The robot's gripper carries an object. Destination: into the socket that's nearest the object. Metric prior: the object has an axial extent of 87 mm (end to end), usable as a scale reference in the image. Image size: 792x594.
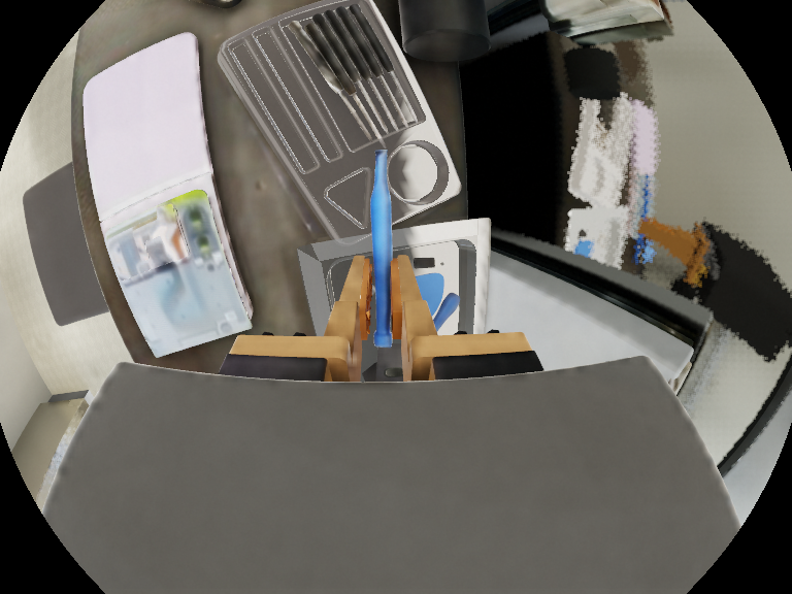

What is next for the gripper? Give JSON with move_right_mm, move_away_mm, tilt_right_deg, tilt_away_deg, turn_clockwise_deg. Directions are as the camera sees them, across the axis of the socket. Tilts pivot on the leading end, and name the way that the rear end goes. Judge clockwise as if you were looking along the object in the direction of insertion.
{"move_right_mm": 5.1, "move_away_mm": 0.3, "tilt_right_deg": -1, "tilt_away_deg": -10, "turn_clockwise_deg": 0}
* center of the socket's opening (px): [394, 372]
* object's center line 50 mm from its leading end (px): [380, 244]
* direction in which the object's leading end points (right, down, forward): [0.00, 0.88, 0.47]
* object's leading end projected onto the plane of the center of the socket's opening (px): [384, 373]
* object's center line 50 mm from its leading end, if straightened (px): [378, 253]
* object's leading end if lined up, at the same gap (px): [394, 346]
